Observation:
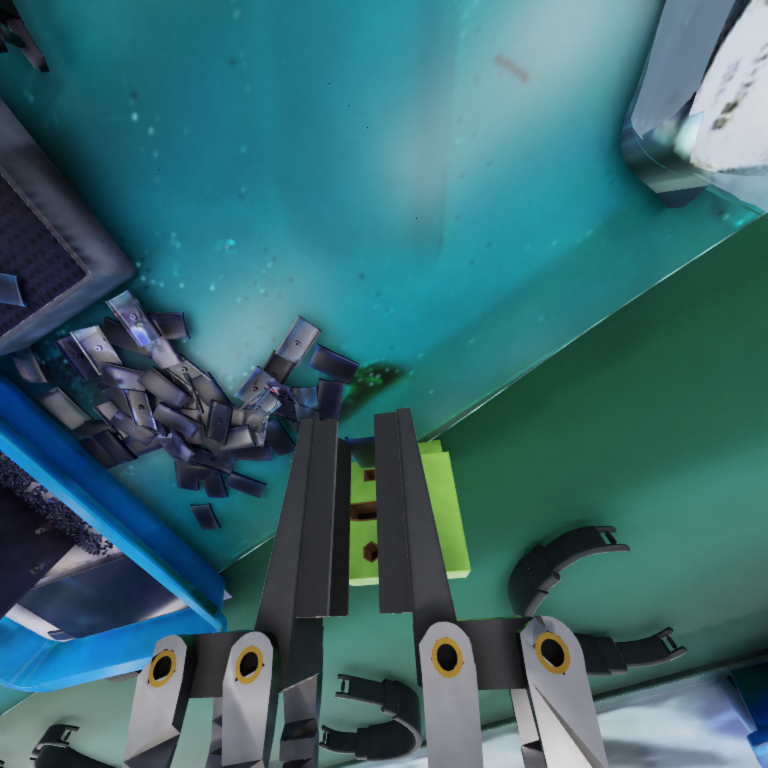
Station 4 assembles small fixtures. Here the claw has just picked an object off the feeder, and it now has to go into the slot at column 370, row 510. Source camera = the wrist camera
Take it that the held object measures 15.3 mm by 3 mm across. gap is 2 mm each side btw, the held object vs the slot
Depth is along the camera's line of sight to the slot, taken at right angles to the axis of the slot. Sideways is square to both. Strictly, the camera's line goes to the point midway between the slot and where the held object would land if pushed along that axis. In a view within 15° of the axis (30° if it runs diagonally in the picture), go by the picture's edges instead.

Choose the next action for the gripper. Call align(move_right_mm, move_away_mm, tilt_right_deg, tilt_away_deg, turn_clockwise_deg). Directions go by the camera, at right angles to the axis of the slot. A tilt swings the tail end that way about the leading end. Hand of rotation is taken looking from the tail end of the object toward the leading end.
align(-12.8, -10.5, 0, 0, 0)
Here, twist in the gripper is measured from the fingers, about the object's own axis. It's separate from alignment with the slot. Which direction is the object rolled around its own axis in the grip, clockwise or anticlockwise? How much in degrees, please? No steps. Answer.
0°
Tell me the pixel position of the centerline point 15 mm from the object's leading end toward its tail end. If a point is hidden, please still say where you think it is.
x=370, y=451
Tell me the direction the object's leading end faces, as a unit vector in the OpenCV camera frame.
[0.15, 0.58, 0.80]
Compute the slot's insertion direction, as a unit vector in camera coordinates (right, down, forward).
[0.16, 0.58, 0.80]
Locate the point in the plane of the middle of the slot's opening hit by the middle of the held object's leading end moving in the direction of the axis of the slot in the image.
x=382, y=476
